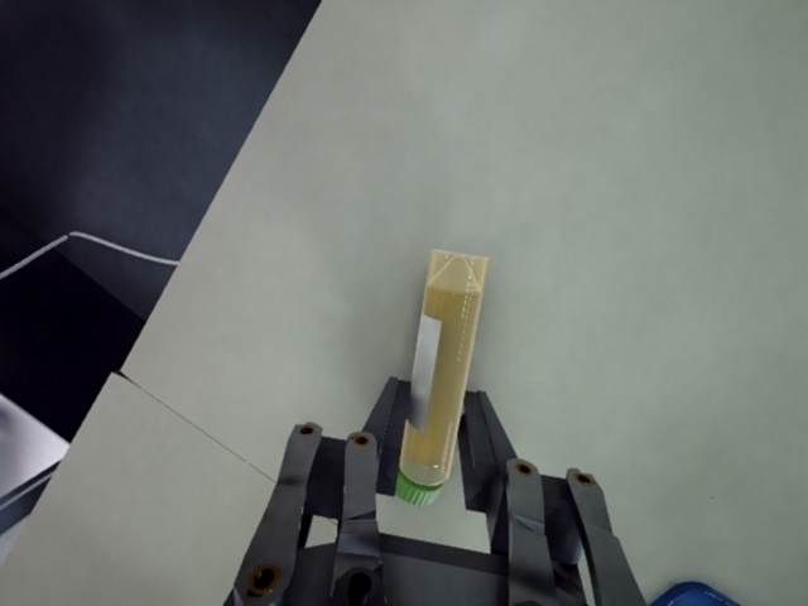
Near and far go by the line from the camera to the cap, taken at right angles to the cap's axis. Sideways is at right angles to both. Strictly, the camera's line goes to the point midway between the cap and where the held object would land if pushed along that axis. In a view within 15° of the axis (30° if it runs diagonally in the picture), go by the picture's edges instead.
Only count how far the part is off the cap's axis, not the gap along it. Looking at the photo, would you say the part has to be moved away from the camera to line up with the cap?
Yes
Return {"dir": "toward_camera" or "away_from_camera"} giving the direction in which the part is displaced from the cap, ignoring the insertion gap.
{"dir": "toward_camera"}
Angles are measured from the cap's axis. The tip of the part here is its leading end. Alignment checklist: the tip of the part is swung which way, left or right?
right
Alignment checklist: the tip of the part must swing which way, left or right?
left
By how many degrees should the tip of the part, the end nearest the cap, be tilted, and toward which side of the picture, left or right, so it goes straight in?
14° to the left
